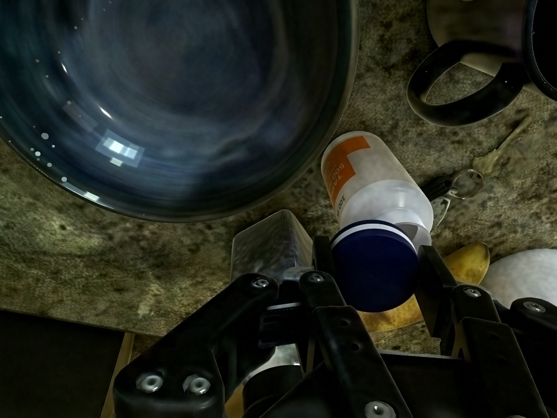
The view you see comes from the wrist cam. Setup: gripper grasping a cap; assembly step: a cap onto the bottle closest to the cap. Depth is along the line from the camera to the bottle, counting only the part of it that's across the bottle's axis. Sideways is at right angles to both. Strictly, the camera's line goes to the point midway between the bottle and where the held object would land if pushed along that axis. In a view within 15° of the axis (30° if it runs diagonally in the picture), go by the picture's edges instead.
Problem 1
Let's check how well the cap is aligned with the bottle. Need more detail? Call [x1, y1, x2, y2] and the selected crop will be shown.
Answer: [230, 150, 440, 360]
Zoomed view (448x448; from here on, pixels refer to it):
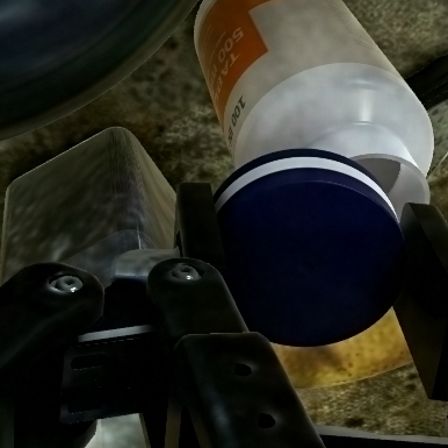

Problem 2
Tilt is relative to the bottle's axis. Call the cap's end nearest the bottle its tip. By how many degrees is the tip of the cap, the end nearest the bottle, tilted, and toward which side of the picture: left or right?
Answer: 4° to the right

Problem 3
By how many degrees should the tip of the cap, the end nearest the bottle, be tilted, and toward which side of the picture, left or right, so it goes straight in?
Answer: 4° to the left

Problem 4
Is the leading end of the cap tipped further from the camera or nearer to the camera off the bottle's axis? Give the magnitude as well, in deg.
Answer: Further, 11°

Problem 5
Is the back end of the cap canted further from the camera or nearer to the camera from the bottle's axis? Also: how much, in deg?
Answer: Nearer, 11°

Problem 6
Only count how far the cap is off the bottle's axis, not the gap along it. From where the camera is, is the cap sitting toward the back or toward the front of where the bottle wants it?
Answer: front

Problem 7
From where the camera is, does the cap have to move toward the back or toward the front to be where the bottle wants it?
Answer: back

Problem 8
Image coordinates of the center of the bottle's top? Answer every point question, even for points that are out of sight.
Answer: [362, 209]

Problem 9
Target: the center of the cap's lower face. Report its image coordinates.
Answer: [297, 233]

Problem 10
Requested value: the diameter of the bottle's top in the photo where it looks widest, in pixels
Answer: 140 px

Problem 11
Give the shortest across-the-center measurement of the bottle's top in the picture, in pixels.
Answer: 102 px

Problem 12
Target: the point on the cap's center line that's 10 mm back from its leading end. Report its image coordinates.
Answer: [303, 258]

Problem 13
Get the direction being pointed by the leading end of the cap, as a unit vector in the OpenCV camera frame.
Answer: [0.10, -0.40, 0.91]

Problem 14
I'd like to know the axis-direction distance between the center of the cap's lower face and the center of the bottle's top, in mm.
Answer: 15.7 mm

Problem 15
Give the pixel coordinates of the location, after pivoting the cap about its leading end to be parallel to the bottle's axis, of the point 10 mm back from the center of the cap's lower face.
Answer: [310, 264]

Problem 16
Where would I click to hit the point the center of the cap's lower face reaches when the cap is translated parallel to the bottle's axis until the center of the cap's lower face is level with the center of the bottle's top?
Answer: [280, 189]
